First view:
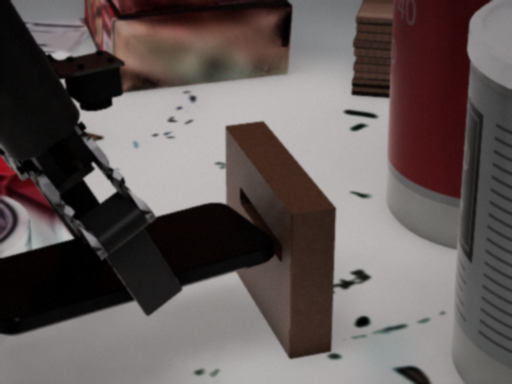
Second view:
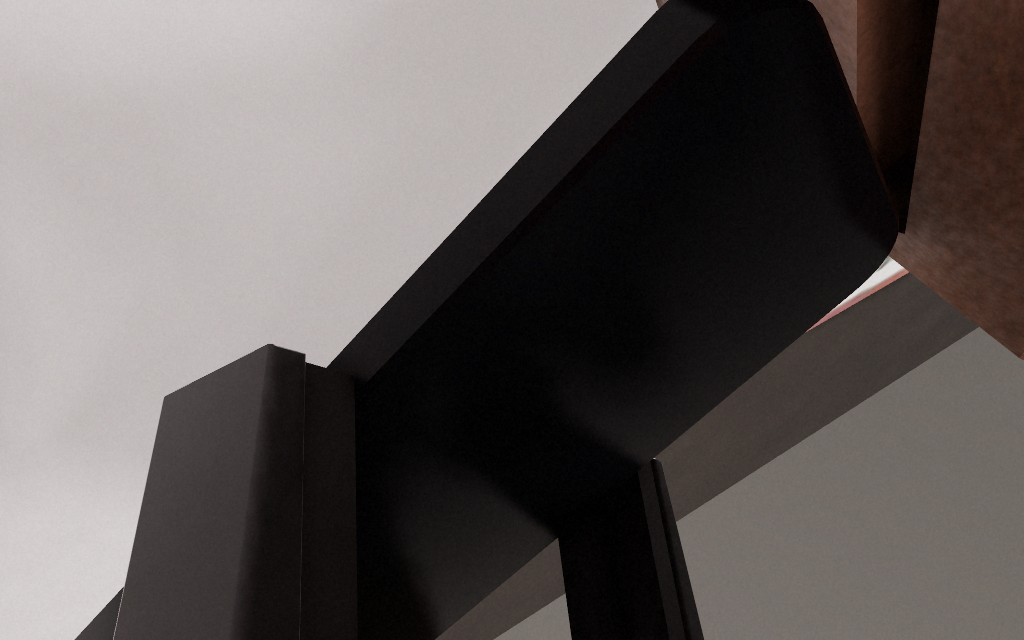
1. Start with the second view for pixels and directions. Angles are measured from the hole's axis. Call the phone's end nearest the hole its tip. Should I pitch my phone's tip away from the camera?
Yes.

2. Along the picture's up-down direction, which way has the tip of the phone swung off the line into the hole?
Upward

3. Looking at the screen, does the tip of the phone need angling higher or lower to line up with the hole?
Lower

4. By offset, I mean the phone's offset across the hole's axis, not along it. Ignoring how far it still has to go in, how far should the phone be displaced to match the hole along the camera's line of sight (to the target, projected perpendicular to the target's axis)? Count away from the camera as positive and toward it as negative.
-2 mm

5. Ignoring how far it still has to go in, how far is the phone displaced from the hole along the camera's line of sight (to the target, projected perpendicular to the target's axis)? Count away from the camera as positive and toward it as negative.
+2 mm

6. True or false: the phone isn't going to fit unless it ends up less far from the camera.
True
